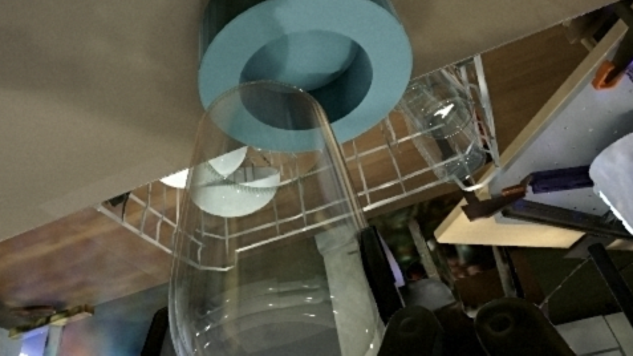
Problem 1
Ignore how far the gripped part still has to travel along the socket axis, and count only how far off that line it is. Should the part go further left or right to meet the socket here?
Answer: right
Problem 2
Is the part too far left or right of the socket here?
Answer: left
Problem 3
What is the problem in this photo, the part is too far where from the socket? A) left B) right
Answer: A
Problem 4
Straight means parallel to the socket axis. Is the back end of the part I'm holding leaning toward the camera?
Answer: Yes.
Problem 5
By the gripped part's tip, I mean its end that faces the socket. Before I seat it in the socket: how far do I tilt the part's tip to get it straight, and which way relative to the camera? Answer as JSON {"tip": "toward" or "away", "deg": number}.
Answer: {"tip": "toward", "deg": 15}
